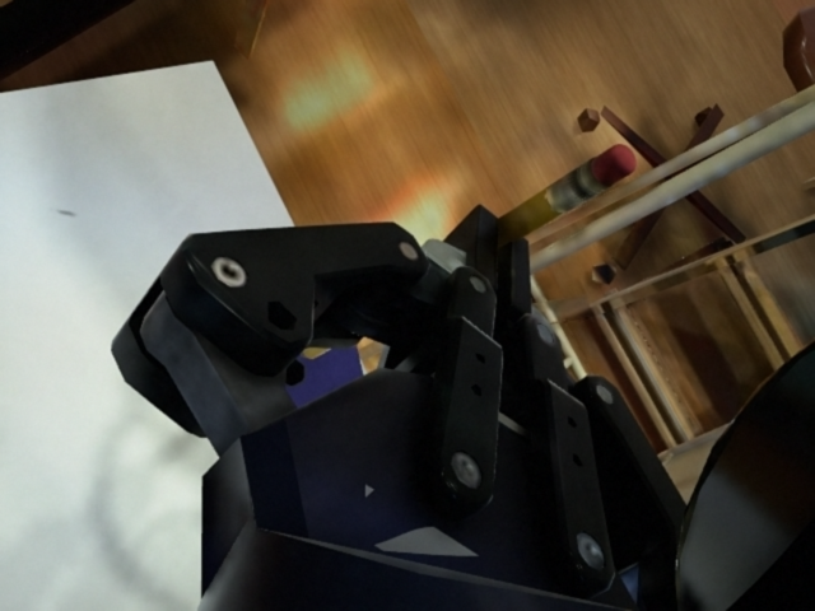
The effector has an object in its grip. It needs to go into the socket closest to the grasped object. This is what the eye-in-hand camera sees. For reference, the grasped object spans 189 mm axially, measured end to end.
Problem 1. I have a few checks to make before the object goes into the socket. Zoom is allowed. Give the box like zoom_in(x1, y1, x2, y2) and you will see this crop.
zoom_in(230, 290, 360, 420)
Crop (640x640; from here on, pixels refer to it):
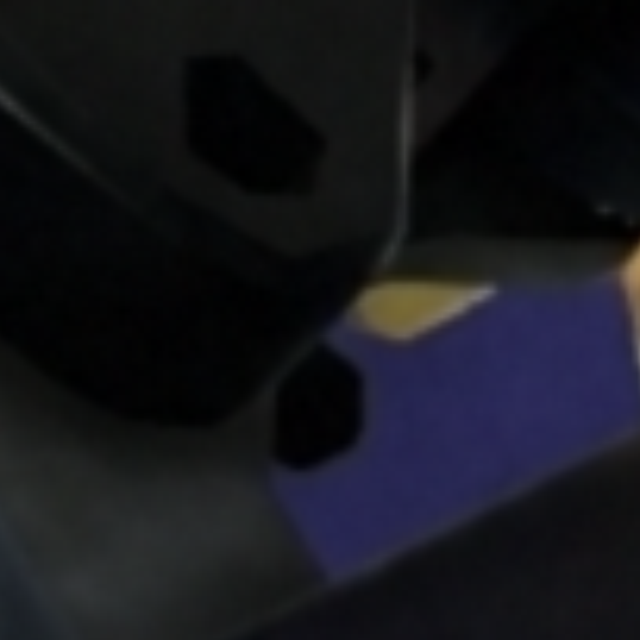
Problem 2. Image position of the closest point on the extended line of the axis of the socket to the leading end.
[346, 367]
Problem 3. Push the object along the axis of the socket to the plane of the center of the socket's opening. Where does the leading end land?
[301, 357]
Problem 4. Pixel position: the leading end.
[348, 323]
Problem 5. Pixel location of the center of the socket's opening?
[299, 400]
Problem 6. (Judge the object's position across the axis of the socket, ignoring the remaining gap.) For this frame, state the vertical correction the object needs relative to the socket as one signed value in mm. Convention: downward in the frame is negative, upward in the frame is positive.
-4.0 mm
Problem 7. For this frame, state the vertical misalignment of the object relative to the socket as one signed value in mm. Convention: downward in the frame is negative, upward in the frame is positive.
+4.0 mm
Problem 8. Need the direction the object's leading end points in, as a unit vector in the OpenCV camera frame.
[-0.50, 0.29, 0.82]
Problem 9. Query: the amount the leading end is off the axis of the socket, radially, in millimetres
4.0
